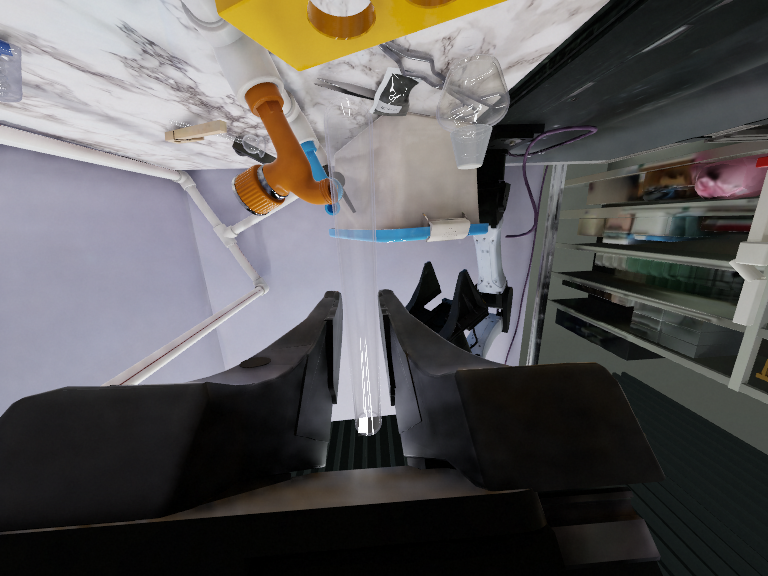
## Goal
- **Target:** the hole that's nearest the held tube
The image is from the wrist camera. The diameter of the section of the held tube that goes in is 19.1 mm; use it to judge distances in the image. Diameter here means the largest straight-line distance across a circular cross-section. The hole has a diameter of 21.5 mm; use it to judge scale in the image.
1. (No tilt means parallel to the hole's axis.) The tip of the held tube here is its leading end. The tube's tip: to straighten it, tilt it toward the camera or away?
Away, by 15°.
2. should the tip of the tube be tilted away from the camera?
yes
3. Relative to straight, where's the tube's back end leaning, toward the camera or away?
It's leaning away from the camera.
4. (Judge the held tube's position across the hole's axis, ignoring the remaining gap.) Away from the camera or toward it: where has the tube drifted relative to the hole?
Away from it
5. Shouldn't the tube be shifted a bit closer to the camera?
Yes
